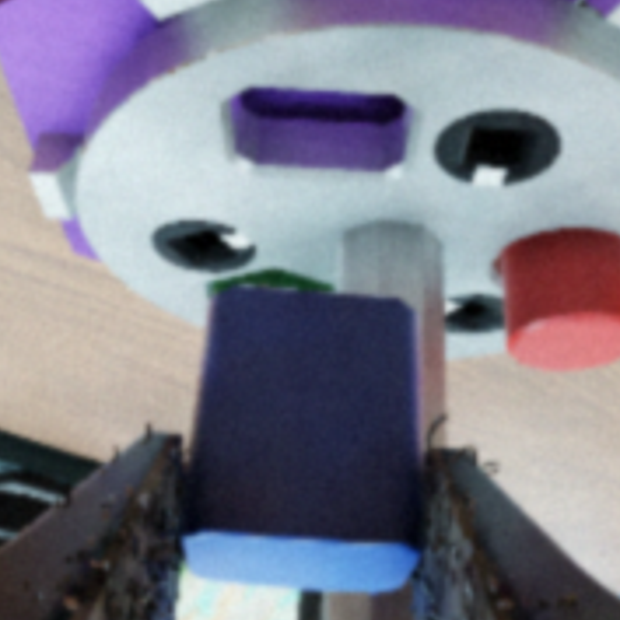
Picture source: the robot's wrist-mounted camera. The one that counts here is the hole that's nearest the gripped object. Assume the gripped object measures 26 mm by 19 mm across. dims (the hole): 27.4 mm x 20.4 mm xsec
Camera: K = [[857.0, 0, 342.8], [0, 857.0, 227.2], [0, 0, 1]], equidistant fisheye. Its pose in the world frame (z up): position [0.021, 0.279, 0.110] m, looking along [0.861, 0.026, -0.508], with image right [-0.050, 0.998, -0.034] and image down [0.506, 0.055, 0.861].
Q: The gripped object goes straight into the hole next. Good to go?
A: No. Tilt the gripped object's tail end 9 deg away from the camera, pivoting on its leading end. Twist it 2 deg counterclockwise, as seen from its tail end. Shift the gripped object 3.6 mm away from the camera. Then slide it straight in.
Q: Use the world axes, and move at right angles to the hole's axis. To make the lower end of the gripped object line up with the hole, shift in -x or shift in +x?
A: +x
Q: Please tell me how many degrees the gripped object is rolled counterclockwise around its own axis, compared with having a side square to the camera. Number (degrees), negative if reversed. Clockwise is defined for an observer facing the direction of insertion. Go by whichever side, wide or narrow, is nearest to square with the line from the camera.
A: -2
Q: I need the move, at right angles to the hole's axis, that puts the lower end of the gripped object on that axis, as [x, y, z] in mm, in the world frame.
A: [3.6, -0.4, 0.0]
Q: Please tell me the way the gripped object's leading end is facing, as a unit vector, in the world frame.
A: [0.16, 0.00, -0.99]
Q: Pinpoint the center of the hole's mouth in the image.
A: [320, 138]
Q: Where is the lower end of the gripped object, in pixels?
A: [311, 328]
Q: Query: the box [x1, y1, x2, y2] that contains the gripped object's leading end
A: [209, 277, 424, 372]
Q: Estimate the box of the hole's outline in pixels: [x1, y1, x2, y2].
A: [223, 89, 418, 181]
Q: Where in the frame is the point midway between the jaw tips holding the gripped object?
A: [303, 484]
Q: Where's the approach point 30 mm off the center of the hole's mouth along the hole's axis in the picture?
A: [309, 318]
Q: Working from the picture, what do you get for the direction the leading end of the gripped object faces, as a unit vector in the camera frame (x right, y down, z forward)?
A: [0.02, -0.77, 0.64]
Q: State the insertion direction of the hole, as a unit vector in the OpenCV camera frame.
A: [0.03, -0.86, 0.51]
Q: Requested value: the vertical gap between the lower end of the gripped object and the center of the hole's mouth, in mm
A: 33.0 mm
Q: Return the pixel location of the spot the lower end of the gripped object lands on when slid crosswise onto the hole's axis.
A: [308, 339]
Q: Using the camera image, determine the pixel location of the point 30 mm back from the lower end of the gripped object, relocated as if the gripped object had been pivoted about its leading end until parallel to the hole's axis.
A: [299, 561]
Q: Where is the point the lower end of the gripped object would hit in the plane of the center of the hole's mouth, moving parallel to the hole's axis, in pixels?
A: [323, 123]
